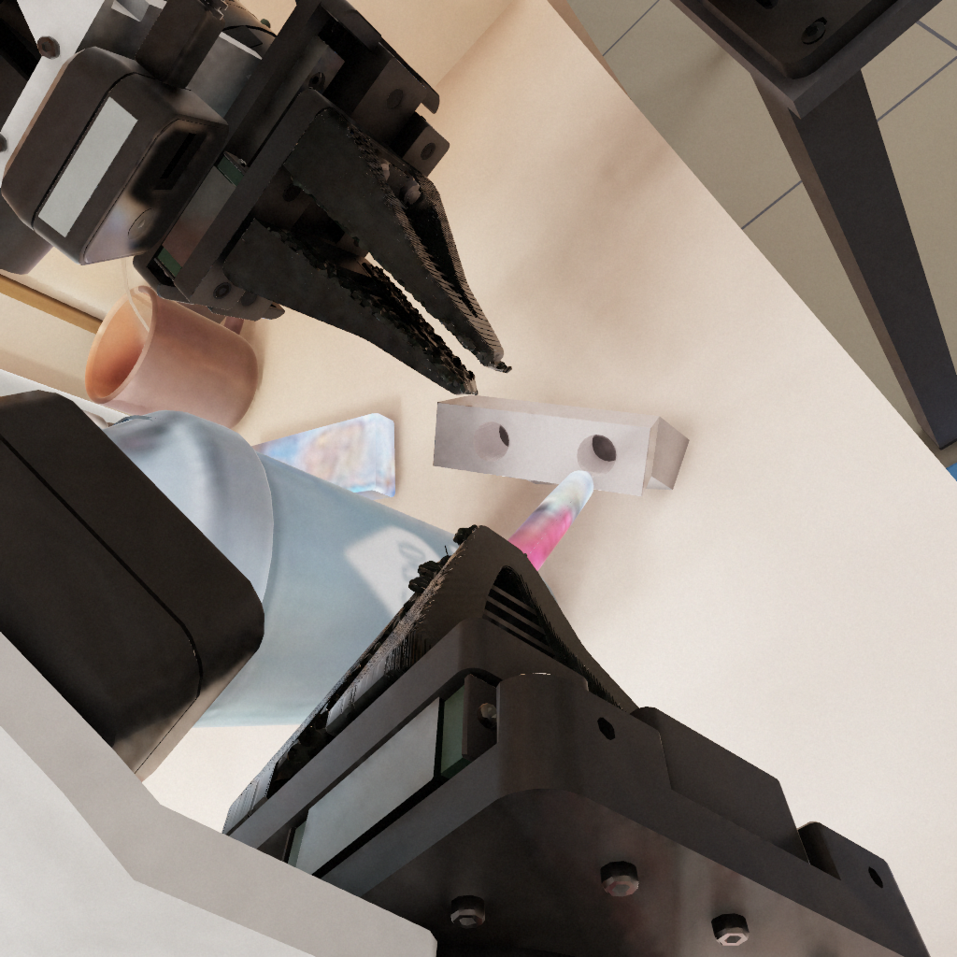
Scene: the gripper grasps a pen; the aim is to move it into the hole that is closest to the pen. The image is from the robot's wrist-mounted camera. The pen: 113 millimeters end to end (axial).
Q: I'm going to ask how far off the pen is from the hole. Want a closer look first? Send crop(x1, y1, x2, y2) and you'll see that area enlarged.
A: crop(530, 400, 650, 520)
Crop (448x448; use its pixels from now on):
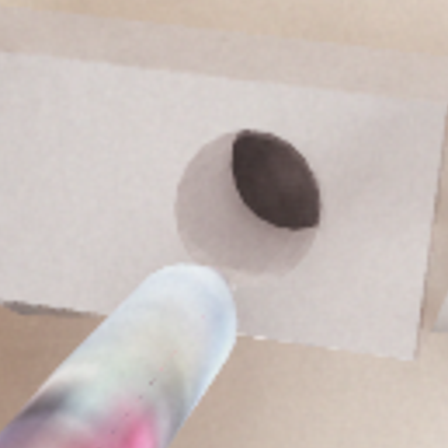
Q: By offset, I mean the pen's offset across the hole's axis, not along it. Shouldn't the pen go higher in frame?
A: Yes
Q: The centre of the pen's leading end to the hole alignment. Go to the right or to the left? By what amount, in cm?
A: right, 0.3 cm
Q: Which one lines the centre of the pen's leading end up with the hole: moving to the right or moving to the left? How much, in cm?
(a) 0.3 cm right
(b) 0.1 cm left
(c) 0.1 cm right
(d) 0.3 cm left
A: a
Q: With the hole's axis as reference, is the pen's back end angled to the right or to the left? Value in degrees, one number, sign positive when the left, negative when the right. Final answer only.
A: 3
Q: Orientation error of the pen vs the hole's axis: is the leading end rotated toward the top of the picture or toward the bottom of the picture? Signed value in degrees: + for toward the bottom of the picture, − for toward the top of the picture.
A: -6
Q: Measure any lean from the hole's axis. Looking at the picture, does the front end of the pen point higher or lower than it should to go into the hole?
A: higher
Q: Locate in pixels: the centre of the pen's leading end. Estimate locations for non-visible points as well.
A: (210, 288)
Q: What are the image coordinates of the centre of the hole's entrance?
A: (247, 208)
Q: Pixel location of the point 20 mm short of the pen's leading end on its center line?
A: (161, 349)
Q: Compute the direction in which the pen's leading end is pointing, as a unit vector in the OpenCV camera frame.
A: [0.36, -0.28, 0.89]
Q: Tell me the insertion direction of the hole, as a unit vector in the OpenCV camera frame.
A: [0.30, -0.18, 0.94]
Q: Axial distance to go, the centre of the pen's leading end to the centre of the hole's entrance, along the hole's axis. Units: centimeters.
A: Unclear when looking along the axis: about 0 to 0.9 cm. A look from the side would help.
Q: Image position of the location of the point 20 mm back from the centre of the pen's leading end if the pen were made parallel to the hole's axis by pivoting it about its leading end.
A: (174, 327)
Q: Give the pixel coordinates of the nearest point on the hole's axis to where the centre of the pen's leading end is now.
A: (241, 214)
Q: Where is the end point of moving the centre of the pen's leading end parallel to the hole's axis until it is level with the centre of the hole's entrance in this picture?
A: (217, 281)
